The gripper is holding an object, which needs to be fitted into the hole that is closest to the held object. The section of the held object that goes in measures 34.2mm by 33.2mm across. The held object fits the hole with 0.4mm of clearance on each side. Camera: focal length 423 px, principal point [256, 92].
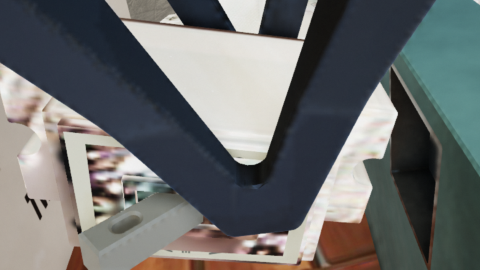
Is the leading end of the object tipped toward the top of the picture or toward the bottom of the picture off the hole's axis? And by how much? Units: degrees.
Down, 11 degrees
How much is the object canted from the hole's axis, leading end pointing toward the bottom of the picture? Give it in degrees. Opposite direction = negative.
11
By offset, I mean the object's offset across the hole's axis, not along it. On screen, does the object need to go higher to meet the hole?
No
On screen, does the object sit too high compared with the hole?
Yes
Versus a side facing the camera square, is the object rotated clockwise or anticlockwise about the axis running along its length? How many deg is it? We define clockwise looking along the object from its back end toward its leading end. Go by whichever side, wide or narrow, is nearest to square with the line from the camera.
Clockwise, 34 degrees
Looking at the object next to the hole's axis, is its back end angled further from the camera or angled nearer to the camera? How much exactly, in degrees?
Nearer, 11 degrees
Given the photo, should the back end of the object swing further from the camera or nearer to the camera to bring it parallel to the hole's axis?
Further
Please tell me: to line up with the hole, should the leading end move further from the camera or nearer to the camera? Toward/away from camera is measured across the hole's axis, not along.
Nearer
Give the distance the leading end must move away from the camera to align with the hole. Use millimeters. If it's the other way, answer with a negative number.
-5.5
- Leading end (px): [363, 132]
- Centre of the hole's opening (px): [409, 161]
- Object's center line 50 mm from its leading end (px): [167, 115]
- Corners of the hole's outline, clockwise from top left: [390, 65], [438, 147], [429, 269], [390, 169]
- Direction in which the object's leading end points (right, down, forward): [0.99, 0.09, 0.07]
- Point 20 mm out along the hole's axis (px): [325, 170]
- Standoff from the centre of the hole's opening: 8.9 mm
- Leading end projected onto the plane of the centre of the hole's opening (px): [398, 128]
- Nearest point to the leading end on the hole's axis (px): [371, 165]
